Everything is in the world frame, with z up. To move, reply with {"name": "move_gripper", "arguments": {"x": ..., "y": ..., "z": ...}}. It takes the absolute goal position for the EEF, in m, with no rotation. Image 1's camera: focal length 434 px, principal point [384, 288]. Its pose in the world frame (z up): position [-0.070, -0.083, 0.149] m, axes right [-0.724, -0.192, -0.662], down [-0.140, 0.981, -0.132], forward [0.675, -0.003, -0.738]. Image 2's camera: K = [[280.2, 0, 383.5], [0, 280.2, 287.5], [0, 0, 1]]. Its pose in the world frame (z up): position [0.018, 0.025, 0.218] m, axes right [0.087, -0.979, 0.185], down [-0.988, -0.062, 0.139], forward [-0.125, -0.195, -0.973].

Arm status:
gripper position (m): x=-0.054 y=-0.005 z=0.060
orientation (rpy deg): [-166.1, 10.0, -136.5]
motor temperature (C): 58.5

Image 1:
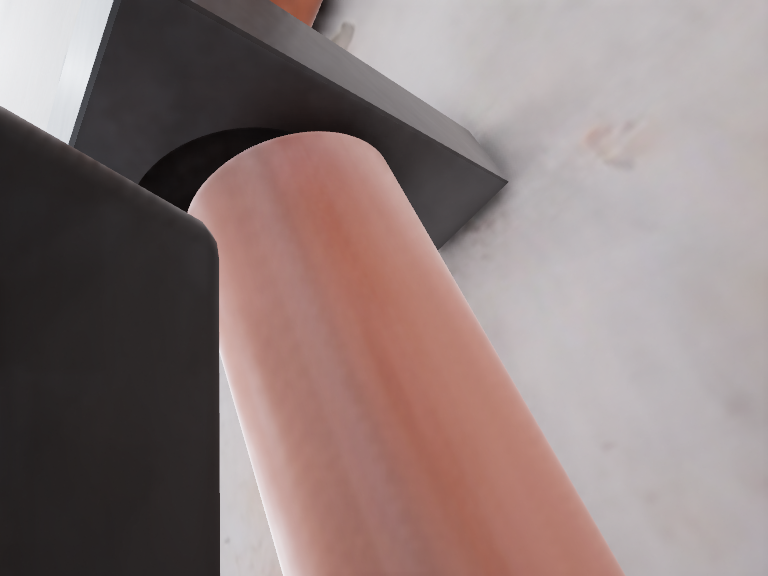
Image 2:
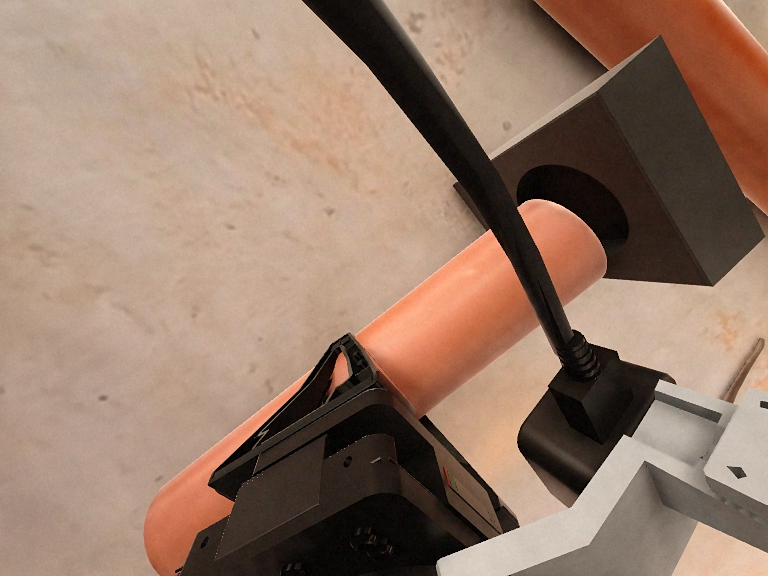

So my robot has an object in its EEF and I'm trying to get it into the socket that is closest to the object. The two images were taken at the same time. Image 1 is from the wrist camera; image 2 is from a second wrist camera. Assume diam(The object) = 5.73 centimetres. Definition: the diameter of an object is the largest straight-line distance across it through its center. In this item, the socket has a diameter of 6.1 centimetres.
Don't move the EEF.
{"name": "move_gripper", "arguments": {"x": -0.054, "y": -0.005, "z": 0.060}}

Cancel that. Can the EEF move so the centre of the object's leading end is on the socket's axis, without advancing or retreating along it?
{"name": "move_gripper", "arguments": {"x": -0.046, "y": 0.003, "z": 0.066}}
